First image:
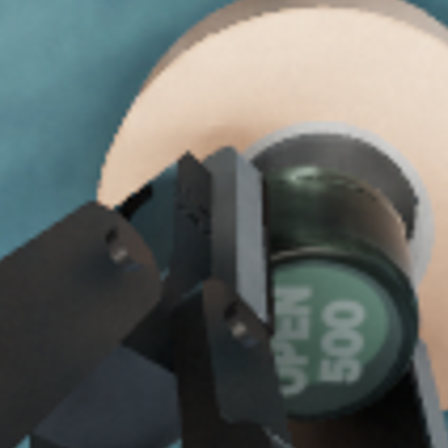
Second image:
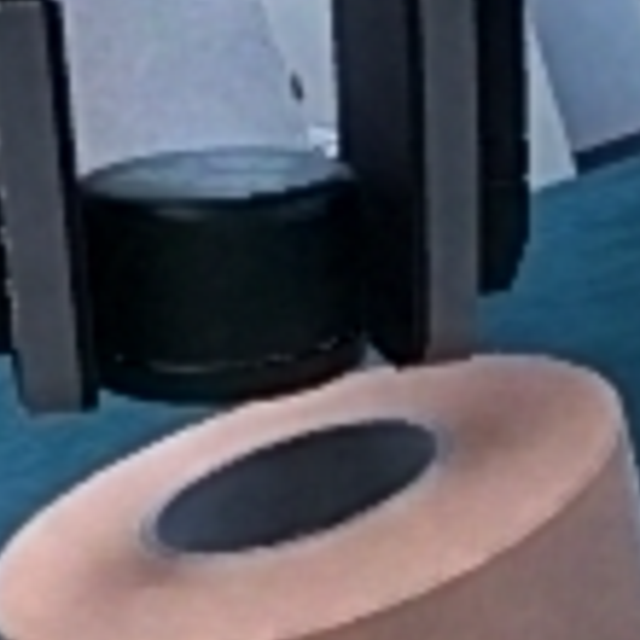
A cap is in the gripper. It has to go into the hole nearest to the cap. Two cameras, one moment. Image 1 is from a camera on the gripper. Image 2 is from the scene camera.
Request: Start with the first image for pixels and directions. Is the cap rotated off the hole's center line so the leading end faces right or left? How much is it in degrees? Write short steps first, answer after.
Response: Leading end at [303, 254]
10 mm back along its center line: [307, 296]
If it were straight, that would be at [303, 278]
The difference has a component of 2.8 px right
At about 7.39 px/mm, that's 2.8 / 7.39 = 0.4 mm
Its back end leans asin(0.4 / 10) = 2° that way, so its leading end points left
=> Left, 2°

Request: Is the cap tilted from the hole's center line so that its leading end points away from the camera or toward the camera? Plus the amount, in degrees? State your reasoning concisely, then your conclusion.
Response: Leading end at [303, 254]
10 mm back along its center line: [307, 296]
If it were straight, that would be at [303, 278]
The difference has a component of 19.4 px away from the camera
At about 7.17 px/mm, that's 19.4 / 7.17 = 2.7 mm
Its back end leans asin(2.7 / 10) = 16° that way, so its leading end points toward the camera
=> Toward, 16°

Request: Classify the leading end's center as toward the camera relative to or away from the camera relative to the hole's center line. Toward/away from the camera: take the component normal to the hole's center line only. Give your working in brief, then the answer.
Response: The first image: leading end at [303, 254], hole at [321, 231]
The second image: leading end at [222, 354], hole at [294, 482]
Let g be the gap along the axis, d the offset away from the first image's camera, and s the offset to the right in the first image
s ≈ -2.8 mm
In the first image it looks 3.1 mm out along the axis: 0.31 g + 0.95 d + 0.02 s = 3.1
In the second image it looks 14.6 mm out along the axis: 0.94 g - 0.16 d + 0.29 s = 14.6
Solving: g = 16.1 mm, d = -1.9 mm
=> Toward

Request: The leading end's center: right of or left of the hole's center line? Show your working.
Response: Leading end at [303, 254], hole at [321, 231]
Gap along the axis ≈ 16.0 mm
Pushed straight in, it lands at [303, 219]
Its miss has a component of 17.8 px left
Scale that way ≈ 6.49 px/mm
Offset = 17.8 / 6.49 = 2.7 mm
=> Left
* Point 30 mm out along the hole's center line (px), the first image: [325, 302]
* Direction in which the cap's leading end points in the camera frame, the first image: [-0.06, -0.33, 0.94]
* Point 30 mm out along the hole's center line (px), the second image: [206, 213]
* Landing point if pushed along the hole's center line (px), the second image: [269, 496]
